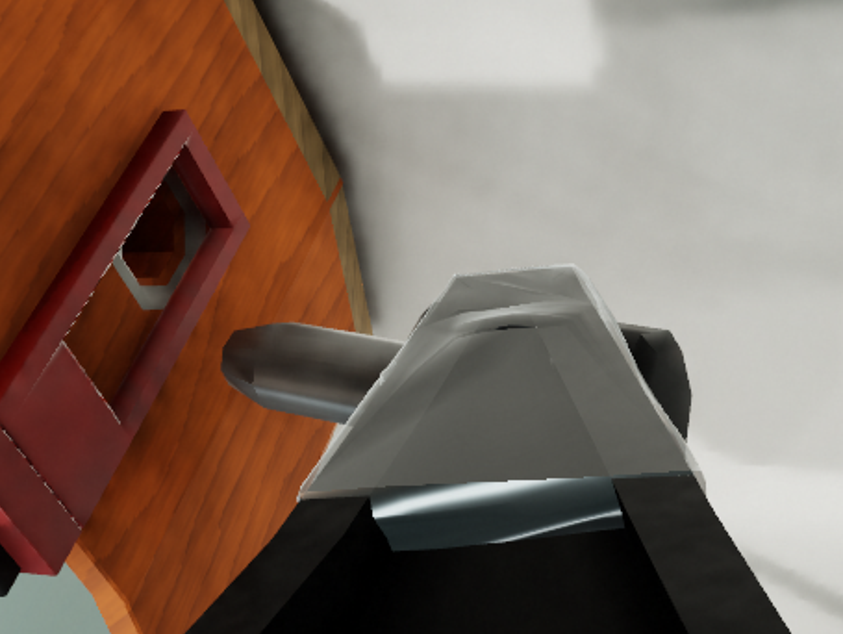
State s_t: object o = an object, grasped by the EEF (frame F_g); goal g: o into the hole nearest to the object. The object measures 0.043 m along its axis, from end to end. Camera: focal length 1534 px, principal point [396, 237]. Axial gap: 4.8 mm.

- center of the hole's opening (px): [153, 281]
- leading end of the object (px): [235, 356]
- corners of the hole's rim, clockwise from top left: [183, 154], [227, 229], [122, 417], [68, 342]
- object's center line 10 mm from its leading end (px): [323, 373]
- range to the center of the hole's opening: 14.6 cm
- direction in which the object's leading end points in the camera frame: [-0.87, -0.12, 0.48]
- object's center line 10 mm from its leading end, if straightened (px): [324, 356]
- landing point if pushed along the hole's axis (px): [194, 356]

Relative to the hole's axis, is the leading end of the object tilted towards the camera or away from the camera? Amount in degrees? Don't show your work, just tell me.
away, 1 deg

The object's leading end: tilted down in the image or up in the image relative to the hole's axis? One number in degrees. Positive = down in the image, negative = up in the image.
-9

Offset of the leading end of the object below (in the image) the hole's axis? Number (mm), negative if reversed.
7

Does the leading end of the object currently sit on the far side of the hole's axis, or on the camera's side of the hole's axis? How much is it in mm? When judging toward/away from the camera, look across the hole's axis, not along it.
far side, 6 mm

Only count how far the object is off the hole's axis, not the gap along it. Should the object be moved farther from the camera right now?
No
